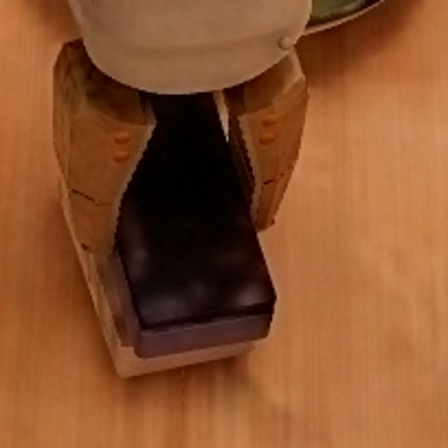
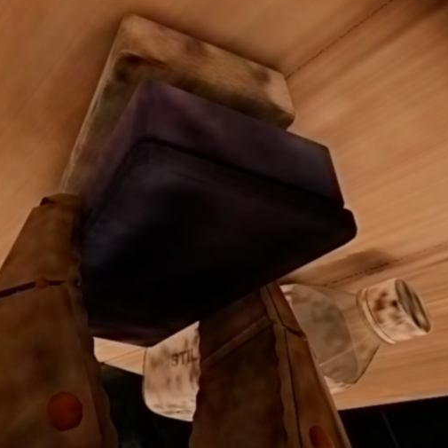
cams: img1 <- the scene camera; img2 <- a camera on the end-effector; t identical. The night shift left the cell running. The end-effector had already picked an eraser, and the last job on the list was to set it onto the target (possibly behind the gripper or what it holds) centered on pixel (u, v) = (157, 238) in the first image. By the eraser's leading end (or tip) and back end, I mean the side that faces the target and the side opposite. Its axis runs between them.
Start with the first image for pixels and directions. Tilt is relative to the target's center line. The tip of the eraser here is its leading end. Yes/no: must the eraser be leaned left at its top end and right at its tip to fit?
yes

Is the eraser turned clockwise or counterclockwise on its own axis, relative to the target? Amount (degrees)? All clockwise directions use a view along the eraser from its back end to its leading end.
Clockwise, 1.8 degrees

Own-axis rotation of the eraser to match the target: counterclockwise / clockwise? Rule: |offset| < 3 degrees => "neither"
neither

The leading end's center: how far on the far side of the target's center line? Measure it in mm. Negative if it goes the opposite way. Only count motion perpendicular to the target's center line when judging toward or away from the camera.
-3.1

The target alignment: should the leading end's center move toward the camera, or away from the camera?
Away

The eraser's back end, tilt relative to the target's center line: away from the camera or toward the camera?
Toward

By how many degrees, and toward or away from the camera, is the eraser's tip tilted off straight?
3.1 degrees, away from the camera.
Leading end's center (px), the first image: [167, 228]
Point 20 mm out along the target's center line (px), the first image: [160, 211]
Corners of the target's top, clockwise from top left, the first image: [57, 158], [191, 133], [261, 321], [121, 350]
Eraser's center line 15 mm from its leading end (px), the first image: [170, 208]
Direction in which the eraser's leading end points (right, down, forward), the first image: [-0.10, 0.53, 0.85]
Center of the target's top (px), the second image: [149, 185]
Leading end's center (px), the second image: [149, 218]
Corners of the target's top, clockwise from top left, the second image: [118, 47], [303, 117], [166, 262], [45, 231]
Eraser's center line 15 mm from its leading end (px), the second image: [146, 254]
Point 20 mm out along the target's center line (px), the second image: [146, 227]
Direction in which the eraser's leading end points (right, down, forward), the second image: [0.08, -0.78, 0.63]
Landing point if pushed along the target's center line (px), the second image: [150, 193]
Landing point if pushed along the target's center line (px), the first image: [165, 245]

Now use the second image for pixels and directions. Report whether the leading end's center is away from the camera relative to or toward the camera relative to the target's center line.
Away

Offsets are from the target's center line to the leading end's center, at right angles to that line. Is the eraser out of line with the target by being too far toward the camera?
No
